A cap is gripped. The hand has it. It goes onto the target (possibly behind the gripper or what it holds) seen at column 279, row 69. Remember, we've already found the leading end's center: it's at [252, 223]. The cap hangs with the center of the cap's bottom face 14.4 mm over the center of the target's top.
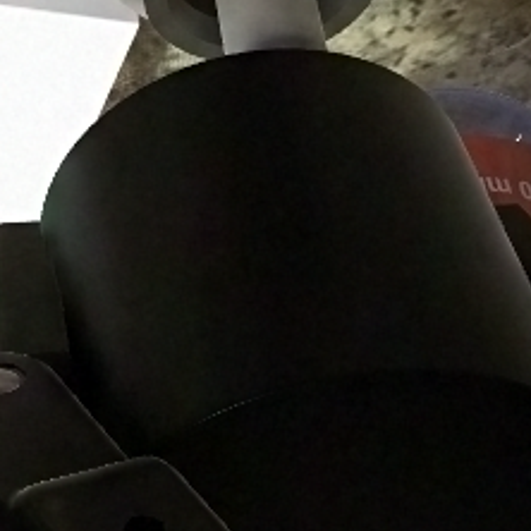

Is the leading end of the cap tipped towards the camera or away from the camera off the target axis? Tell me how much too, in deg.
Away, 13°
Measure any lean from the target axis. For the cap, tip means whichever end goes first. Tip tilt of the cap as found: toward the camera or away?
As found, the tip is tilted 13° away from the camera.
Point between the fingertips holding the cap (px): [243, 272]
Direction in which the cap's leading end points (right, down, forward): [-0.05, -0.66, 0.75]
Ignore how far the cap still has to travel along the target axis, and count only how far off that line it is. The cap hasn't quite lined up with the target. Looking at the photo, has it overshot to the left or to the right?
It has overshot to the left.
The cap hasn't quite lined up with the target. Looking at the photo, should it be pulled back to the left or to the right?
It should be pulled back to the right.
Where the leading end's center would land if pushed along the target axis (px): [236, 128]
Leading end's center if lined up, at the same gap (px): [298, 166]
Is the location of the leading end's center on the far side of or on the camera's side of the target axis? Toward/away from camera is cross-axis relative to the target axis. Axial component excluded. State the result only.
Far side
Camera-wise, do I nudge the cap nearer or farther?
nearer
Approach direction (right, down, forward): [-0.03, -0.81, 0.58]
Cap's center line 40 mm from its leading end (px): [328, 498]
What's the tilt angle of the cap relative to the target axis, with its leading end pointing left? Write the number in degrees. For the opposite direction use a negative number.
4
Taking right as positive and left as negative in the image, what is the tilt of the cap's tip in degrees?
-4°
